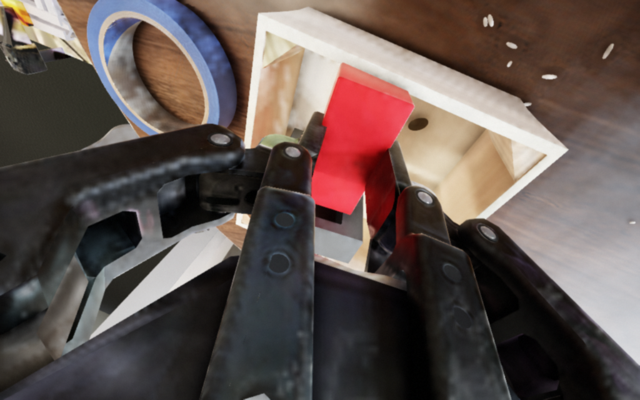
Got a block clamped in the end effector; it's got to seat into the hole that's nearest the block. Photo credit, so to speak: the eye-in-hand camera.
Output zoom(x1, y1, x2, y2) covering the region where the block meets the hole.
zoom(240, 60, 460, 280)
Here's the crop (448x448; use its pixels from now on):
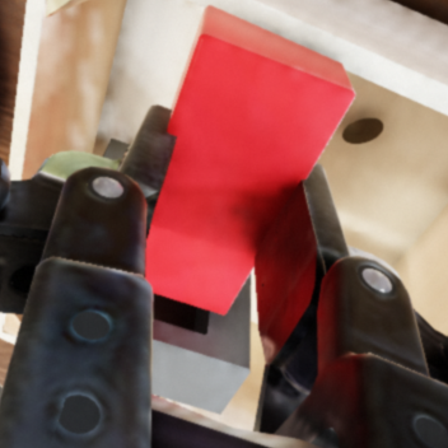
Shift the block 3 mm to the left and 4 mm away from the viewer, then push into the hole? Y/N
No. That move goes the wrong way. Shift the block 3 mm to the left and 4 mm toward the viewer. Then push it straight in.
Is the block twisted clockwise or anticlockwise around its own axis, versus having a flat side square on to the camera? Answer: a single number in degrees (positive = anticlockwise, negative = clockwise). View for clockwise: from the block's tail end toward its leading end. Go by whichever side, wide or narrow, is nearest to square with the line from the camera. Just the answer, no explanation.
10
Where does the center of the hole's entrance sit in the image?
(157,277)
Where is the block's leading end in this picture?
(176,263)
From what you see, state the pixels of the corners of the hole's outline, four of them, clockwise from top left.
(114,226), (214,259), (207,335), (88,298)
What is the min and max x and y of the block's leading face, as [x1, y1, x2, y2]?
[114, 216, 228, 317]
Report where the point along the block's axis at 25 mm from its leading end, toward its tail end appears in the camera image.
(210,187)
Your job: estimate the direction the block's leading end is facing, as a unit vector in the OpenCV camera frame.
[-0.30, 0.68, 0.66]
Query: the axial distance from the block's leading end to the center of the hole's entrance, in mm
4
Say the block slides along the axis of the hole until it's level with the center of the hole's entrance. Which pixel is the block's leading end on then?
(172,273)
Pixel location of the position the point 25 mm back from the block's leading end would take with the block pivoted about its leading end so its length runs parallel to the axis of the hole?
(209,187)
